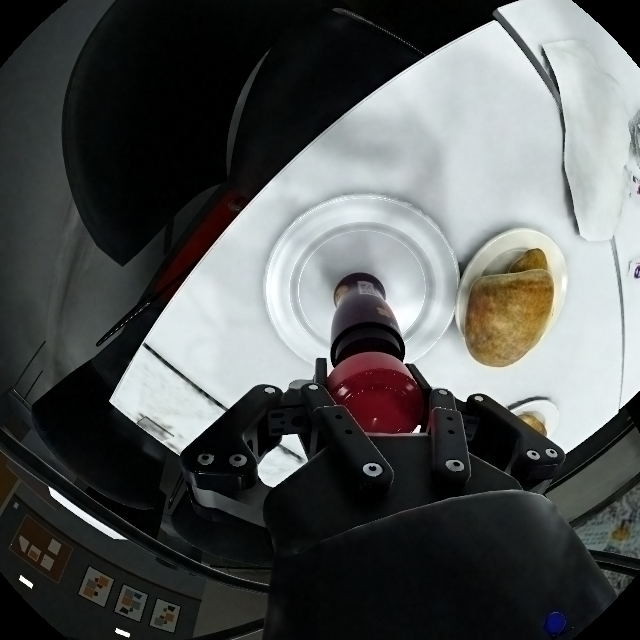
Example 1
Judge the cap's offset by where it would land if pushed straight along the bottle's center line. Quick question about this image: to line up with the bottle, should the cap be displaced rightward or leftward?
It should be displaced rightward.
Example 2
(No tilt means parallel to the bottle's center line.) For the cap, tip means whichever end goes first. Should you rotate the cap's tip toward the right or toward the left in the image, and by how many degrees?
Toward the right, 5.0°
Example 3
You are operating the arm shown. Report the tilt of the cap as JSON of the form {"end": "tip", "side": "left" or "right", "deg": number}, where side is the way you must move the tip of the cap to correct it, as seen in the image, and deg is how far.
{"end": "tip", "side": "right", "deg": 5.0}
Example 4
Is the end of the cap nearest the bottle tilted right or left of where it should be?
left
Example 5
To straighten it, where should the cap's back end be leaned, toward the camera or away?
It should be leaned away from the camera.
